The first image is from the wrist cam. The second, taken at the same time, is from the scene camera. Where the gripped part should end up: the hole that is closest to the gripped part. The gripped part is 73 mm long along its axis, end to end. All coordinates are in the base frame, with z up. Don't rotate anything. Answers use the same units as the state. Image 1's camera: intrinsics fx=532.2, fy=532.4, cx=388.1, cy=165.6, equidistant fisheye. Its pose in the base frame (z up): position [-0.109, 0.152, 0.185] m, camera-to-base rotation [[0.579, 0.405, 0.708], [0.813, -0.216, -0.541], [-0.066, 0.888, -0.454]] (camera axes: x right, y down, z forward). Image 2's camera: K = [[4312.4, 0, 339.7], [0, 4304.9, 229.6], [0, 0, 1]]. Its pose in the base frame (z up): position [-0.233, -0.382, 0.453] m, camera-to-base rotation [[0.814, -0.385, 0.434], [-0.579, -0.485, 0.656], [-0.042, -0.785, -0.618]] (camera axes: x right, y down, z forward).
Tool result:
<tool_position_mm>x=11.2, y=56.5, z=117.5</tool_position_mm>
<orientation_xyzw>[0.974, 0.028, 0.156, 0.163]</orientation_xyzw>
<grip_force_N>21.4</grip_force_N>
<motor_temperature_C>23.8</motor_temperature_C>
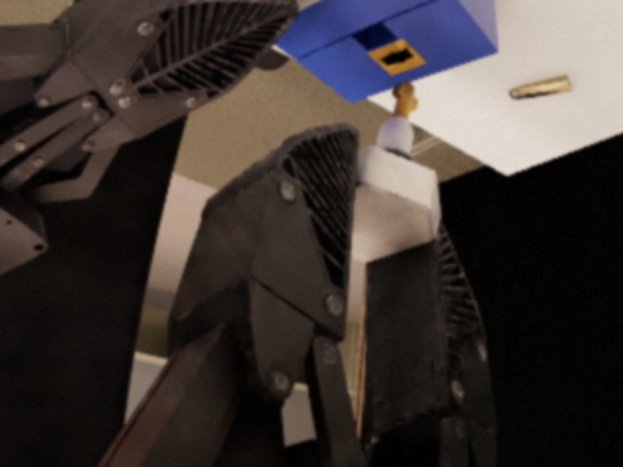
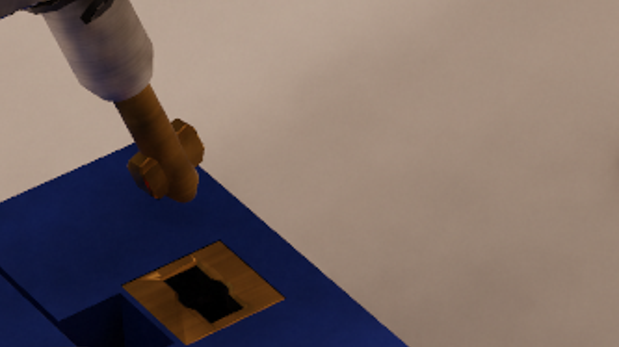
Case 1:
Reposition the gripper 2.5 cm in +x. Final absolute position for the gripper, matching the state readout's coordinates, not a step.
x=36.2, y=56.5, z=117.5
